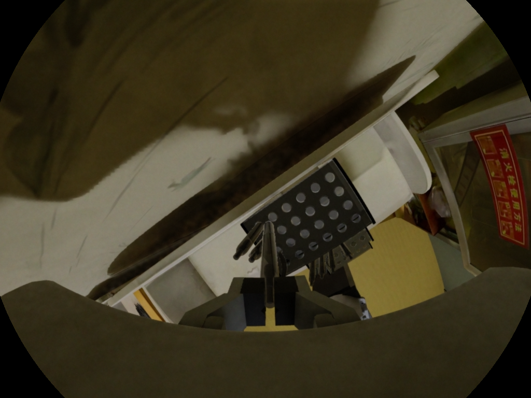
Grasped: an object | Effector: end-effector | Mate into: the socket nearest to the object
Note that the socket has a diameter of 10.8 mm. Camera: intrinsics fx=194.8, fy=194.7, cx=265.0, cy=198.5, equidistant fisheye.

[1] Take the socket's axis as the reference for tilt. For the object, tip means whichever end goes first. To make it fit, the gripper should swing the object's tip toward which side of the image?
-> Right
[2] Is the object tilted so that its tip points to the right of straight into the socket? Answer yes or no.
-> no
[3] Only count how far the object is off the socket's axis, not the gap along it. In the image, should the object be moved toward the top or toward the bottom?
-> Top
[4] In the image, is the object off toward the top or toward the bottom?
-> Bottom
